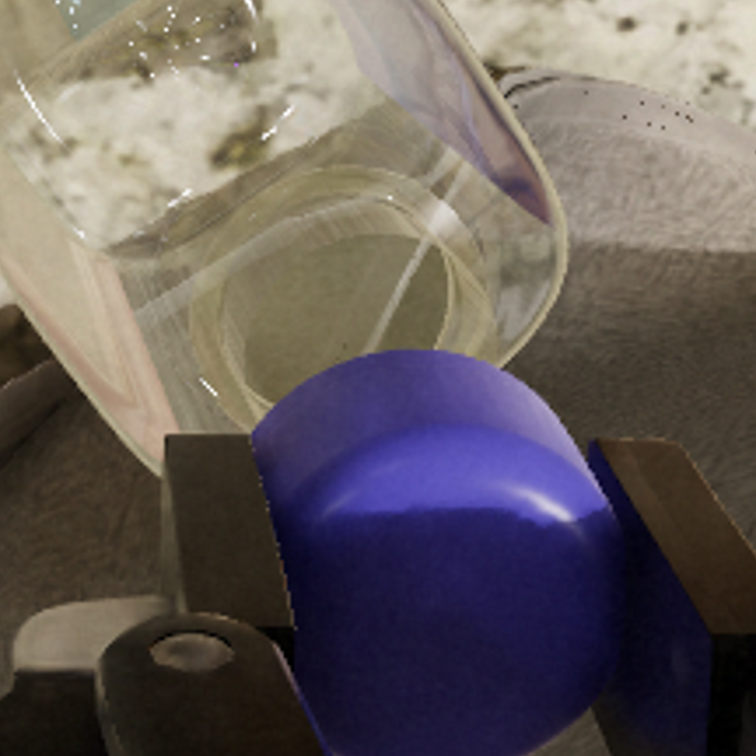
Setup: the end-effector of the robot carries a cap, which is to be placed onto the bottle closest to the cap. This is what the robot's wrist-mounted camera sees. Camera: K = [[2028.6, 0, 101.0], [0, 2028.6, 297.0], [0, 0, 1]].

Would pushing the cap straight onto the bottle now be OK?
No. Tilt the cap's tail end 4° right, pivoting on its leading end. Shift the cap 3.3 mm right and 5.1 mm up in the image. Then guide it straight on.
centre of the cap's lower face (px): (403, 518)
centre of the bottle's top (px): (372, 359)
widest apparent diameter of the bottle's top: 260 px
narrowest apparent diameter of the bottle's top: 237 px
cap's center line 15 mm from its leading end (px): (436, 598)
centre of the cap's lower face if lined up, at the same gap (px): (443, 462)
